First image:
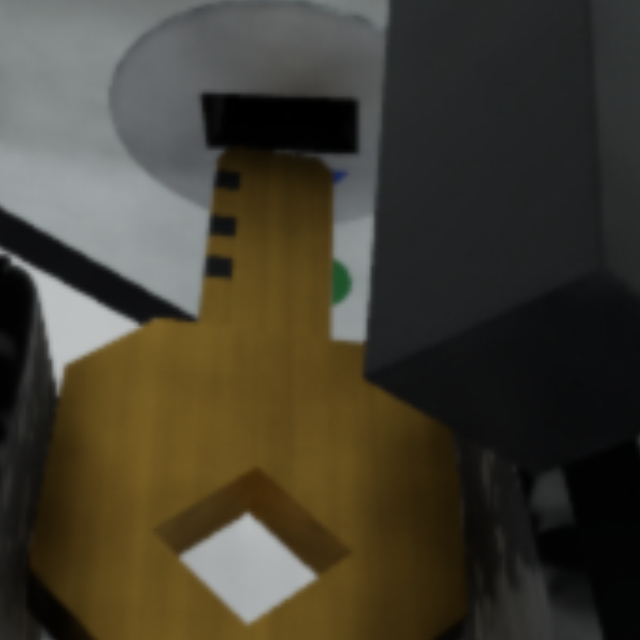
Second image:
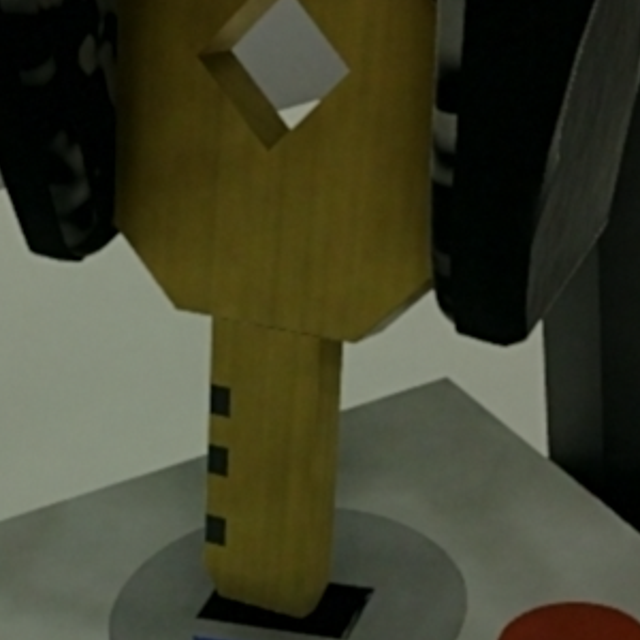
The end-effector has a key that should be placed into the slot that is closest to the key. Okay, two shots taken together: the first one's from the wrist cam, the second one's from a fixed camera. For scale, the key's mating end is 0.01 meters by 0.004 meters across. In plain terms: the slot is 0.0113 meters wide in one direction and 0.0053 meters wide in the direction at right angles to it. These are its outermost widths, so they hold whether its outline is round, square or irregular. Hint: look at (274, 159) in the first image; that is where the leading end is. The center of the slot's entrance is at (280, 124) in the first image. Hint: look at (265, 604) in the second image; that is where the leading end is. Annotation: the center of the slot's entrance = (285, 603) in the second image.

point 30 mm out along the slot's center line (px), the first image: (243, 431)
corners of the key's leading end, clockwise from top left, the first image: (224, 139), (328, 152), (322, 179), (220, 166)
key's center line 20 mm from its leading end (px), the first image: (263, 316)
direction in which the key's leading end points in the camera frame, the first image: [0.03, -0.64, 0.76]
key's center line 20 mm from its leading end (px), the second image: (275, 370)
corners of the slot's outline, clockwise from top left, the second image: (232, 573), (365, 591), (341, 634), (205, 614)
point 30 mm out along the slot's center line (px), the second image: (242, 280)
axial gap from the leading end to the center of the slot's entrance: 1.8 mm
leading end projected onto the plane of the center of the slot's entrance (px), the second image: (267, 621)
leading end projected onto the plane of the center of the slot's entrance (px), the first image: (276, 144)

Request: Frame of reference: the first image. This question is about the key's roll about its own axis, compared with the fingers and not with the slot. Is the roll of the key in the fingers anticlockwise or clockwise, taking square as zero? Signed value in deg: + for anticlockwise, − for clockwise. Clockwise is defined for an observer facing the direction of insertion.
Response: -6

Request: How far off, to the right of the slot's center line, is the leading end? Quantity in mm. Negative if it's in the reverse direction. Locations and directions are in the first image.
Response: -0.2

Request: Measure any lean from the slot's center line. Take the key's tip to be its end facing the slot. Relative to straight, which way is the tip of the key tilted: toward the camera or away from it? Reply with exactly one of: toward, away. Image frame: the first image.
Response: away

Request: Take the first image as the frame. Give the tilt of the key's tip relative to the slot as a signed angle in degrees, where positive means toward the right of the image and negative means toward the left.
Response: -2°

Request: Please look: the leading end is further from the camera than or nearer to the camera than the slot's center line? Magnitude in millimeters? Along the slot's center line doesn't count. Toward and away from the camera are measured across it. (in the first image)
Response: 2.8 mm further

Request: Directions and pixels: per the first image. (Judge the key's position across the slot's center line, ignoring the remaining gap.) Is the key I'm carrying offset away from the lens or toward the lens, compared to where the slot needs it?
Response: It's offset away from the lens.

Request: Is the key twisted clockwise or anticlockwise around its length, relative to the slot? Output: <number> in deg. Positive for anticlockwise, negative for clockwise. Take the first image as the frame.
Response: -9

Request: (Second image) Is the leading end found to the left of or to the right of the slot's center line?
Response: left

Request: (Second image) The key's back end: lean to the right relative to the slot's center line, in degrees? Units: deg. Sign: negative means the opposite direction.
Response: 9

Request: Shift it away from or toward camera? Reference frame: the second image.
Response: Away

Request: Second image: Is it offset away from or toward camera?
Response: Toward
